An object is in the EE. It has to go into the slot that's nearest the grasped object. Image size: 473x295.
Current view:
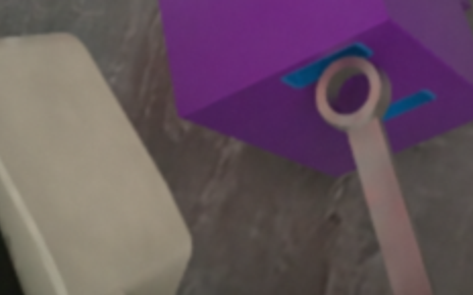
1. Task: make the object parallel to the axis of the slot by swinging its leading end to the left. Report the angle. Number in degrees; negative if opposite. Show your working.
Leading end at (343, 61)
30 mm back along its center line: (381, 183)
If it were straight, that would be at (379, 184)
The difference has a component of 2.0 px to the right
At about 4.7 px/mm, that's 2.0 / 4.7 = 0.4 mm
Its tail end leans asin(0.4 / 30) = 1° that way, so its leading end points to the left
Answer: -1
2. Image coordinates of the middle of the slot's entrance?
(327, 66)
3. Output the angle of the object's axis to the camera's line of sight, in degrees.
64°
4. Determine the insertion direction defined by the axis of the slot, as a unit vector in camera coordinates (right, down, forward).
[-0.24, -0.82, 0.52]
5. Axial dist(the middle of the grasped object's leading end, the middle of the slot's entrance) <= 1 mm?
yes
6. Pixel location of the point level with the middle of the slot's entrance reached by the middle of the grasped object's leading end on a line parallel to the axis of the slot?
(342, 58)
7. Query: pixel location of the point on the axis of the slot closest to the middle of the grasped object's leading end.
(328, 69)
